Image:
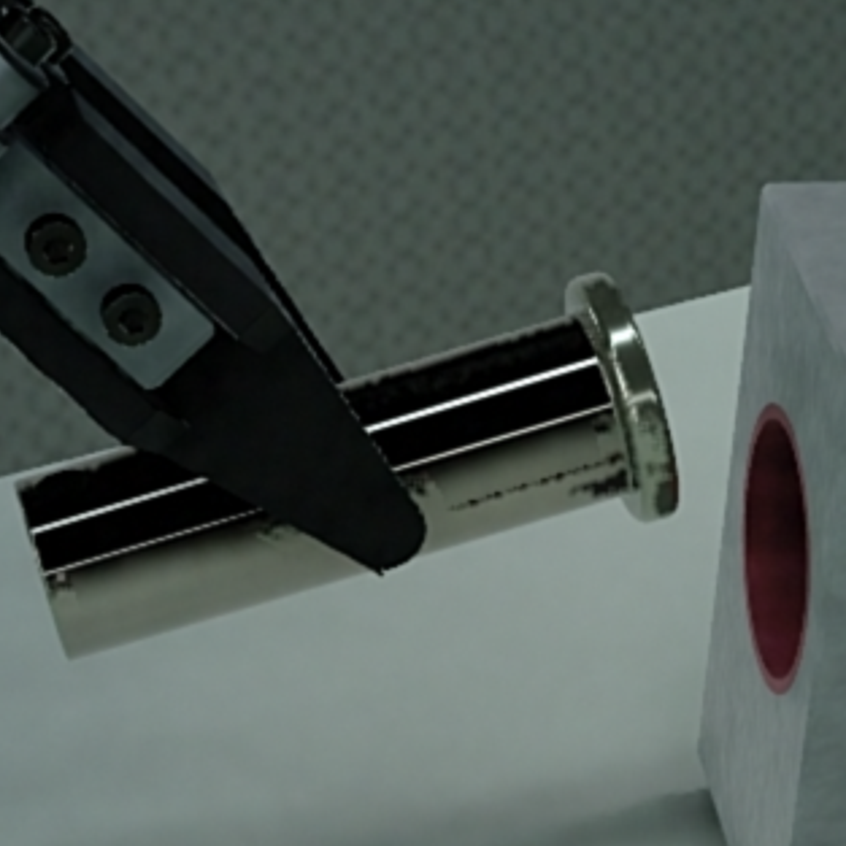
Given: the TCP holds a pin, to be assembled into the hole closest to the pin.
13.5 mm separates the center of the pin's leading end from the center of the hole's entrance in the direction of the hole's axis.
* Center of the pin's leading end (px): [640, 392]
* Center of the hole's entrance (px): [774, 549]
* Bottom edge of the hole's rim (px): [777, 680]
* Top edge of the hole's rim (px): [772, 418]
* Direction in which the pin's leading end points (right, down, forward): [0.96, -0.29, 0.06]
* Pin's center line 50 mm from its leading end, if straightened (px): [158, 401]
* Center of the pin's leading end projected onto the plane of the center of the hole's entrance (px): [767, 390]
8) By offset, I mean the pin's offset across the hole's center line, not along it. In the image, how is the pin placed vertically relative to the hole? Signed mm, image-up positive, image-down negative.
+16.5 mm
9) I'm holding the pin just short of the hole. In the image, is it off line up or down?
up
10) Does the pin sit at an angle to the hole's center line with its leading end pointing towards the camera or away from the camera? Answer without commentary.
Towards
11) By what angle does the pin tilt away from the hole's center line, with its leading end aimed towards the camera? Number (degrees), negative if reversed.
+3
